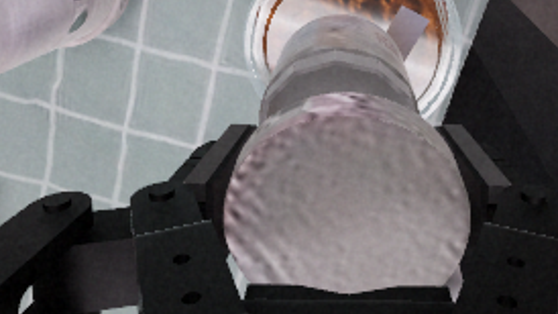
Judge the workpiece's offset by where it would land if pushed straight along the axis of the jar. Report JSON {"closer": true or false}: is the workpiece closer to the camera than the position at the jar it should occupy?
{"closer": true}
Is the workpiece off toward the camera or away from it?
toward
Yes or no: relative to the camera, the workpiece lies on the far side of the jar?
No
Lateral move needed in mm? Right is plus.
-2 mm
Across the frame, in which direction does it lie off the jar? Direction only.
right
